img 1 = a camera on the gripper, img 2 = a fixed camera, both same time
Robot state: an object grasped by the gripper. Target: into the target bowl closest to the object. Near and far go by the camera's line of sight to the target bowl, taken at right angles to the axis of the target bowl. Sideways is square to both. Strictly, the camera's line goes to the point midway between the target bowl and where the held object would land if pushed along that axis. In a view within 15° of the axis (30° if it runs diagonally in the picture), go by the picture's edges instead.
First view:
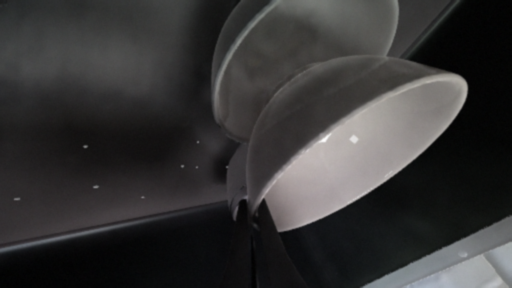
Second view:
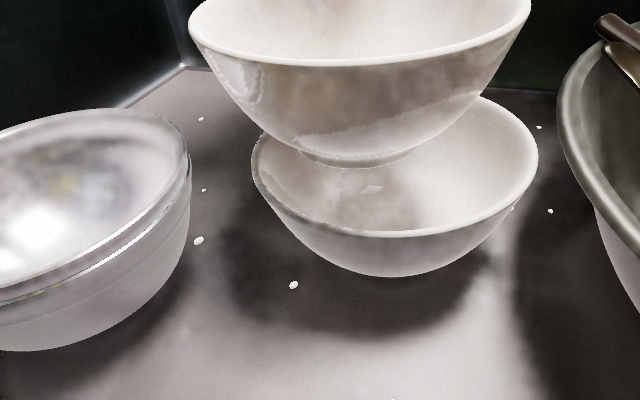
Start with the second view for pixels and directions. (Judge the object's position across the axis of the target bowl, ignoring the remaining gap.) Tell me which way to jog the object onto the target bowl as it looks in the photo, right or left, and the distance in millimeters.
Right, 12.3 millimeters
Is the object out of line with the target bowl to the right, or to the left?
left
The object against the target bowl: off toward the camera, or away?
away
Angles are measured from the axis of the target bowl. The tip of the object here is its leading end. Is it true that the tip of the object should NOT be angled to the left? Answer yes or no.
yes
